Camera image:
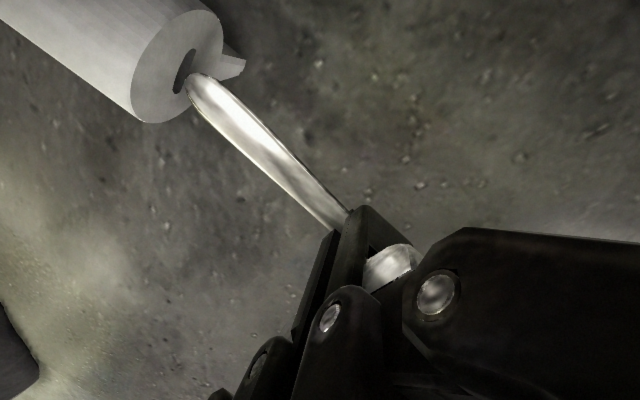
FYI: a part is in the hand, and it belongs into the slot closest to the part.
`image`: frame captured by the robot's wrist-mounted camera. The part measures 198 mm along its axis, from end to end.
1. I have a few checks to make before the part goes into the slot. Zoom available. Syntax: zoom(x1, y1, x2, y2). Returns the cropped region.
zoom(140, 20, 350, 230)
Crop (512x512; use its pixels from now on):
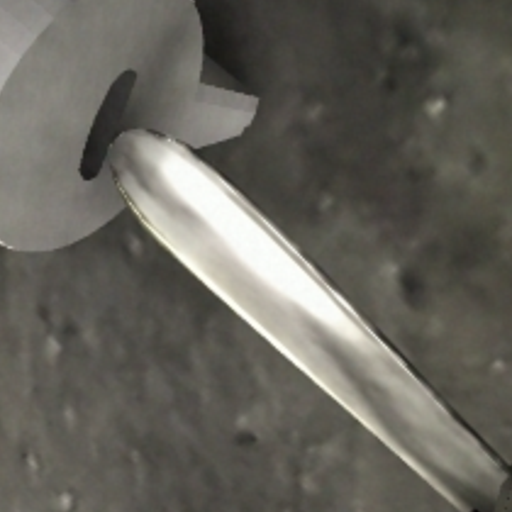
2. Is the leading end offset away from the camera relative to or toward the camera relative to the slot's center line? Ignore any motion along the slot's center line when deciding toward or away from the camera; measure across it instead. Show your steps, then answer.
Leading end at (117, 143), slot at (104, 127)
Gap along the axis ≈ 1.1 mm
Pushed straight in, it lands at (108, 137)
Its miss has a component of 9.2 px away from the camera
Scale that way ≈ 4.76 px/mm
Offset = 9.2 / 4.76 = 1.9 mm
So: away
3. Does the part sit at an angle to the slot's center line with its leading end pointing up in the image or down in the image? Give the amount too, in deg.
up, 5 degrees
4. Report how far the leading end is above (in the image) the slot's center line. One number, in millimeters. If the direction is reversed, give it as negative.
-0.5
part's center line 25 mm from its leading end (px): (280, 293)
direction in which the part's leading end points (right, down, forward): [-0.73, -0.67, -0.11]
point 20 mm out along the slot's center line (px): (250, 241)
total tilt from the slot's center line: 6 degrees
